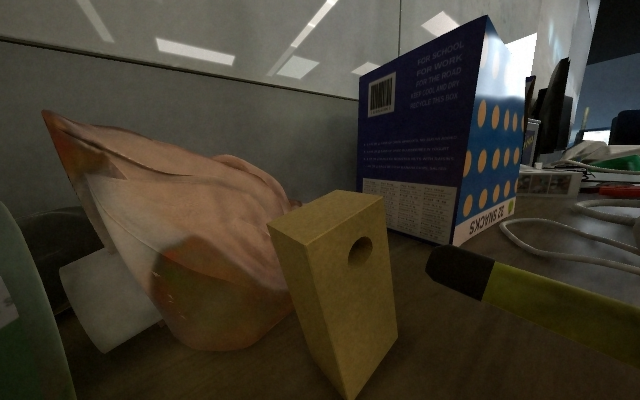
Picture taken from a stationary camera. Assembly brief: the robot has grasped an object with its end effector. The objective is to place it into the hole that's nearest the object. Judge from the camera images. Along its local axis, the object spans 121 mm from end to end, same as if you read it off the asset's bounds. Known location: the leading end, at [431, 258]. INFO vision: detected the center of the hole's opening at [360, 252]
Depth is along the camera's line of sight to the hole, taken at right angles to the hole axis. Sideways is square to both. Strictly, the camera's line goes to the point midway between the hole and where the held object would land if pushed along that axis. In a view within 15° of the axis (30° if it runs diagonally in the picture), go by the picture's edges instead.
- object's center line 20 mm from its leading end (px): [523, 296]
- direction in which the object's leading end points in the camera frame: [-0.68, -0.24, 0.69]
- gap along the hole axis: 25.3 mm
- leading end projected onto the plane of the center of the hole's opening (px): [365, 235]

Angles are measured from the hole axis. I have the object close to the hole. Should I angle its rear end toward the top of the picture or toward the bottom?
Top

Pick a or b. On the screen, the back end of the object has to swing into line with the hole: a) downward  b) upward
b

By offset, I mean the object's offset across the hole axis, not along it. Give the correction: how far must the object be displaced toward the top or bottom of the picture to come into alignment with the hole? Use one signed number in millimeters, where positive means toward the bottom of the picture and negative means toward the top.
+7.2 mm

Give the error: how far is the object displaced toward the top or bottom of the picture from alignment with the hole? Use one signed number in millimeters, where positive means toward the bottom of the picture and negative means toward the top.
-7.2 mm

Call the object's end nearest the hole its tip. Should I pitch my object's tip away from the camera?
Yes.

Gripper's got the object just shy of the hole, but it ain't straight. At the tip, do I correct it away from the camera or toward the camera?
Away
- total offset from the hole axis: 7.2 mm
